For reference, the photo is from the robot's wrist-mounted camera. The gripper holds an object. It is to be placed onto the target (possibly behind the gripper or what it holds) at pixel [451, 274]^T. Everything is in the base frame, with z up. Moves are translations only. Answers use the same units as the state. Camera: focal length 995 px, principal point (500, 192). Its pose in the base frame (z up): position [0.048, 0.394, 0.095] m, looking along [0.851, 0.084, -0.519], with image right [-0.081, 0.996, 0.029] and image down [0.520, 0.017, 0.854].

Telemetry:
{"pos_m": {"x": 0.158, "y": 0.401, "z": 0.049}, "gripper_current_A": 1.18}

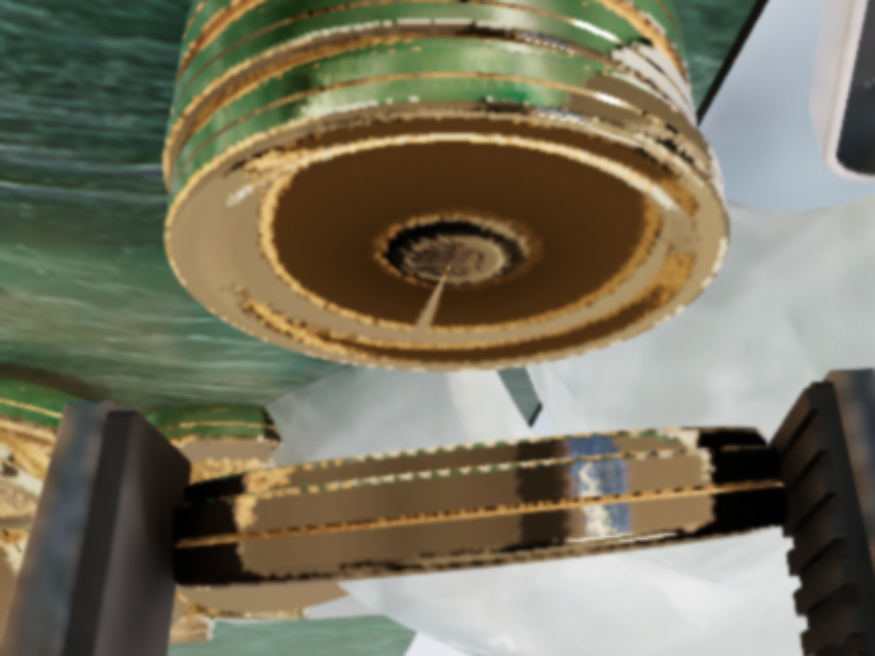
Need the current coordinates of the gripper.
{"x": 0.158, "y": 0.401, "z": 0.049}
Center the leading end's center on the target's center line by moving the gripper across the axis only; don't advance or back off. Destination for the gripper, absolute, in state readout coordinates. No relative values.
{"x": 0.152, "y": 0.397, "z": 0.049}
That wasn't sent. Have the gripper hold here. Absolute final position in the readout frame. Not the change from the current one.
{"x": 0.158, "y": 0.401, "z": 0.049}
